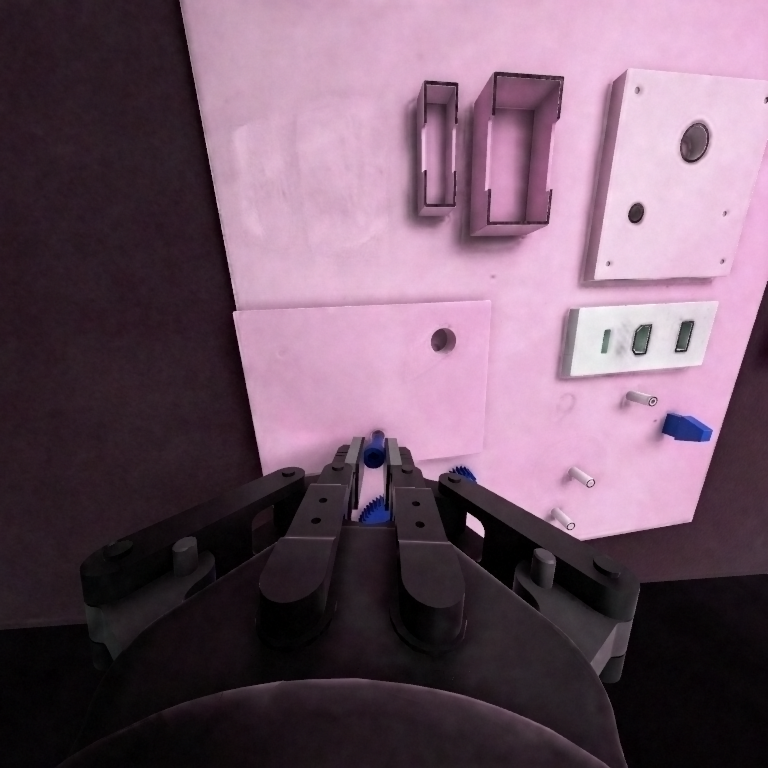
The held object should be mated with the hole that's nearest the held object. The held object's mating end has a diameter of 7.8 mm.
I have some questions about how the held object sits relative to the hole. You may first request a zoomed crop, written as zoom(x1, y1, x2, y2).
zoom(330, 390, 430, 490)
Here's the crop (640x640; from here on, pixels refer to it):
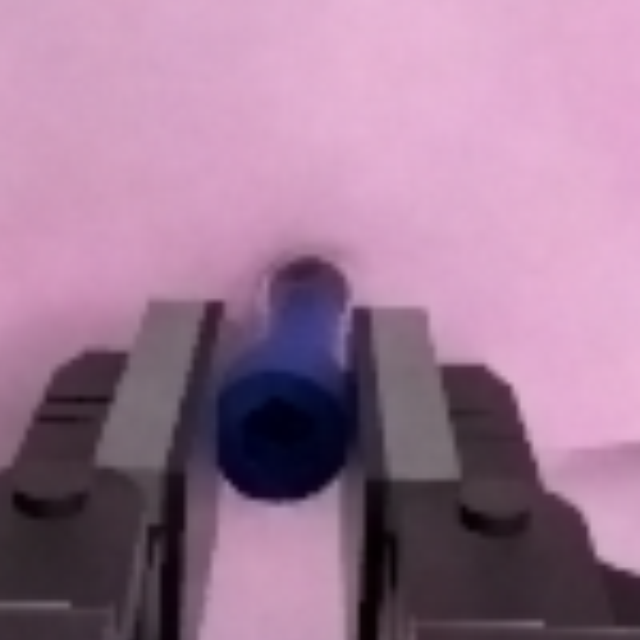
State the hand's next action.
Tilt the held object's back end 10 degrees right and 8 degrees to the far side, pivoting on its leading end. Shift the held object 0.0008 m right and 0.0015 m to the near side. Then guide it straight in.
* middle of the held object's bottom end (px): [305, 322]
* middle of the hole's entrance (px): [307, 297]
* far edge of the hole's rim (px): [316, 333]
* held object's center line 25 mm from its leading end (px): [280, 430]
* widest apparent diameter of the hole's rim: 82 px
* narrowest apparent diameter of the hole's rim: 74 px
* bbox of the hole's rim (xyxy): [267, 259, 347, 334]
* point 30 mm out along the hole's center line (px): [349, 453]
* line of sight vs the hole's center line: 27 degrees
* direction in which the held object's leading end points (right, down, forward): [0.07, -0.16, 0.98]
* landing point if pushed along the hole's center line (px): [303, 312]
